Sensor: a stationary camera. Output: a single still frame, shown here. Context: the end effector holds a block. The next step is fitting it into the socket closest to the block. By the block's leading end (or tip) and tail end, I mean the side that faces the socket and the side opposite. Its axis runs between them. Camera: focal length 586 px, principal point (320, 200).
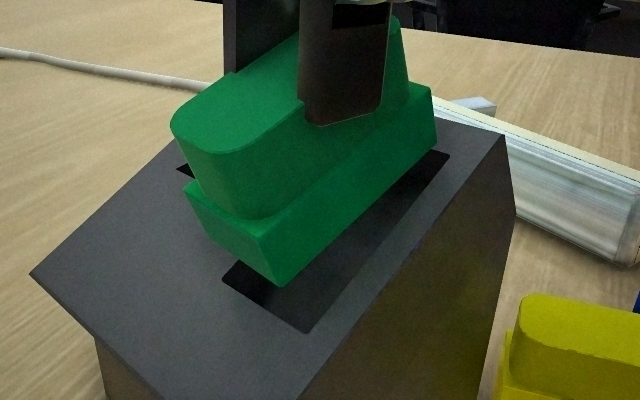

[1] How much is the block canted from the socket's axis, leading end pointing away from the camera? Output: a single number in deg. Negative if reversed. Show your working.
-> Leading end at (325, 188)
30 mm back along its center line: (297, 100)
If it were straight, that would be at (286, 106)
The difference has a component of 1.6 px away from the camera
At about 2.31 px/mm, that's 1.6 / 2.31 = 0.7 mm
Its tail end leans asin(0.7 / 30) = 1° that way, so its leading end points toward the camera
Answer: -1
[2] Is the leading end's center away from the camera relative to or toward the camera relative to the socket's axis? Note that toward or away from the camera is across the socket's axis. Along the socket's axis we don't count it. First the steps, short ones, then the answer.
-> Leading end at (325, 188), socket at (336, 217)
Gap along the axis ≈ 9.6 mm
Pushed straight in, it lands at (335, 210)
Its miss has a component of 6.7 px away from the camera
Scale that way ≈ 2.47 px/mm
Offset = 6.7 / 2.47 = 2.7 mm
Answer: Away
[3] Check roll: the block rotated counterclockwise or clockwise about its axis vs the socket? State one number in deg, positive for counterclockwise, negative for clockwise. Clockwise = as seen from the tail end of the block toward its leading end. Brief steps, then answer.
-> Across its leading end, its midline runs from (241, 261) to (396, 125)
Matched to the socket, that would run from (245, 264) to (392, 123)
So it's rolled about 3° clockwise
Answer: -3
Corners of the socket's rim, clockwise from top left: (359, 127), (452, 155), (306, 336), (219, 279)
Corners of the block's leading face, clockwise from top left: (207, 236), (358, 111), (439, 141), (281, 289)
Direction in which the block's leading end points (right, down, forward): [0.23, 0.71, 0.67]
